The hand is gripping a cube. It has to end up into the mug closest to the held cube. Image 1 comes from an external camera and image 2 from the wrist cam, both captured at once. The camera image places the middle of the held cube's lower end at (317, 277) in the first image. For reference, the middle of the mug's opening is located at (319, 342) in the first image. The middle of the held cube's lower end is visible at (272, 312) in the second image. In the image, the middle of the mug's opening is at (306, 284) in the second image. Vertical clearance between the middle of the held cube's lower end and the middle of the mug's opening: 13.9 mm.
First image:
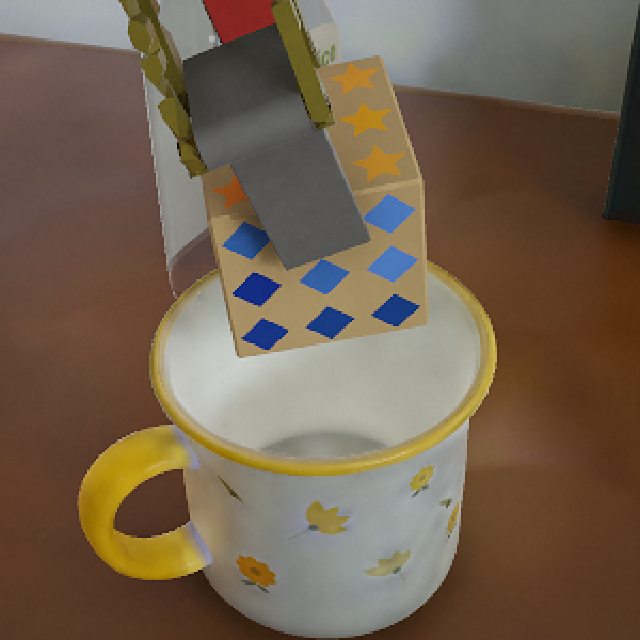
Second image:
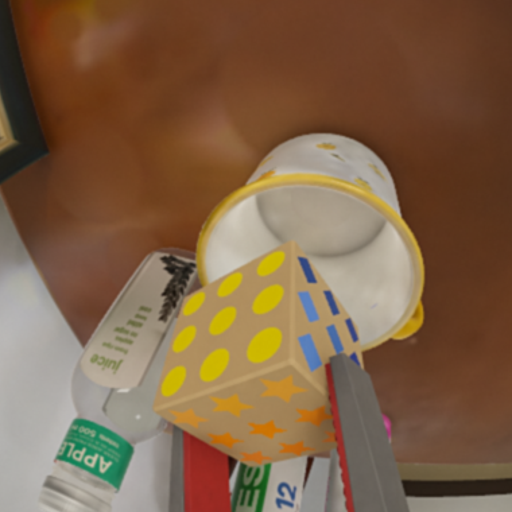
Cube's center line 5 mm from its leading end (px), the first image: (315, 265)
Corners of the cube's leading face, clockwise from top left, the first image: (217, 232), (391, 198), (429, 327), (237, 361)
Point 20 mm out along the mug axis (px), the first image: (318, 290)
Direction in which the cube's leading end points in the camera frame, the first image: [0.19, 0.65, 0.74]
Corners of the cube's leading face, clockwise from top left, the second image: (183, 297), (293, 237), (358, 326), (258, 365)
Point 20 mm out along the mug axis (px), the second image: (300, 315)
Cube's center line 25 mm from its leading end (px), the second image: (269, 357)
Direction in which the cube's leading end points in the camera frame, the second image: [0.02, -0.71, 0.70]
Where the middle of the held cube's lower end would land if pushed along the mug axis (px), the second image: (278, 291)
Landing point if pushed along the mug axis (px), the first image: (318, 312)
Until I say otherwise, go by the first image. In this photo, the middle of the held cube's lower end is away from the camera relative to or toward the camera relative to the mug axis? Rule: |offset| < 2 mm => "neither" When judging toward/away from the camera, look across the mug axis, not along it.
Away
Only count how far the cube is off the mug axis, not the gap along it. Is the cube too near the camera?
No
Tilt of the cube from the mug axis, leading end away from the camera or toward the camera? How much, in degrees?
7.0 degrees away
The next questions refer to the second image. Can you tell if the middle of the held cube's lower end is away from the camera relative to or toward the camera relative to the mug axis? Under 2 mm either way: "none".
Away
